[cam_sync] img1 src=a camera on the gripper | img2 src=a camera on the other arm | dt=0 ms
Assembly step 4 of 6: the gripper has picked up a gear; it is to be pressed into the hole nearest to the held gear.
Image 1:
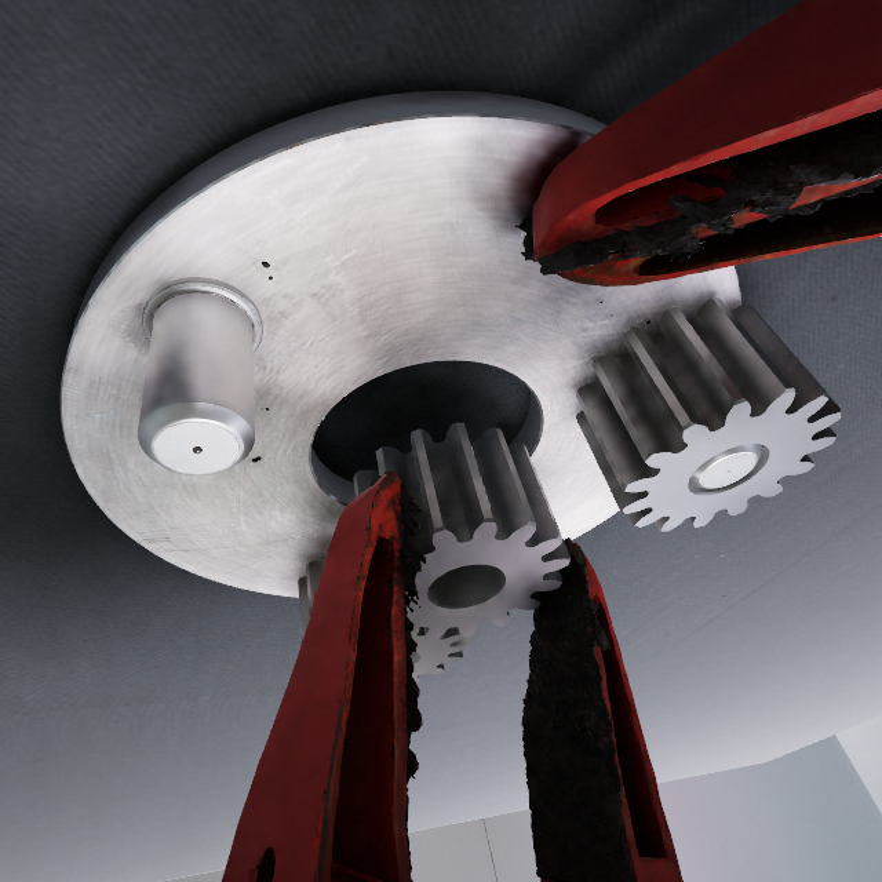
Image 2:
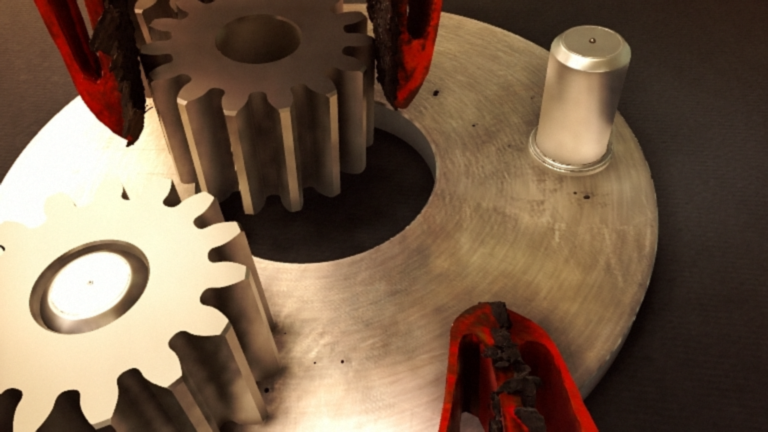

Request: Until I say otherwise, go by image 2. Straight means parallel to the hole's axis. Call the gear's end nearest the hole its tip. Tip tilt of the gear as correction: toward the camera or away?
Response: As correction, the tip should be tilted 2.9° toward the camera.

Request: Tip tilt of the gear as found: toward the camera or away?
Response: As found, the tip is tilted 2.9° away from the camera.

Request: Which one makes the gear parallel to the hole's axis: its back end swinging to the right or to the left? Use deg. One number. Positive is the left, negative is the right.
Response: 4.2

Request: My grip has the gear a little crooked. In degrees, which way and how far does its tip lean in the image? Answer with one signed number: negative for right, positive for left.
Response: 4.2°

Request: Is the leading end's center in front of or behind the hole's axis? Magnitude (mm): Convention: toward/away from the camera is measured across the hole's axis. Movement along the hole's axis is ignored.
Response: behind, 6 mm

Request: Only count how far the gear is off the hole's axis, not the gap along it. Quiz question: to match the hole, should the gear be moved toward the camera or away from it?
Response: Toward it

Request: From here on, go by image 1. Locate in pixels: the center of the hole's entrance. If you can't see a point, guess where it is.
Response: [429, 449]

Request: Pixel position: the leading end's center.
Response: [442, 490]

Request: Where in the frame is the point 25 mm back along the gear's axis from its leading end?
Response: [466, 586]

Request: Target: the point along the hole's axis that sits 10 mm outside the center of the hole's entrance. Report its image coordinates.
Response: [439, 486]

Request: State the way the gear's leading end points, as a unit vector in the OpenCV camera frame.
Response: [-0.19, -0.70, 0.69]

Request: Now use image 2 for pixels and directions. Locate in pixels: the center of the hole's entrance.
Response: [316, 168]

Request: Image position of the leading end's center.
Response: [273, 140]

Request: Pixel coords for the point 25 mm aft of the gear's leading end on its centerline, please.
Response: [259, 39]

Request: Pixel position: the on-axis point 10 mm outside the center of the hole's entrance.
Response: [310, 132]

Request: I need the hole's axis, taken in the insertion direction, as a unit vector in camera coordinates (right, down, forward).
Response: [0.05, 0.68, 0.73]

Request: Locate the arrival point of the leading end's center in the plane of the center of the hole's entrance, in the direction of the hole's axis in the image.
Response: [276, 156]

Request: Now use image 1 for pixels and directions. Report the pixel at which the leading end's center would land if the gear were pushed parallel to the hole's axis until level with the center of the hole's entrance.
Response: [438, 475]

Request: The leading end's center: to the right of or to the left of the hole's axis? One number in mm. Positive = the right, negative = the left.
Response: 1
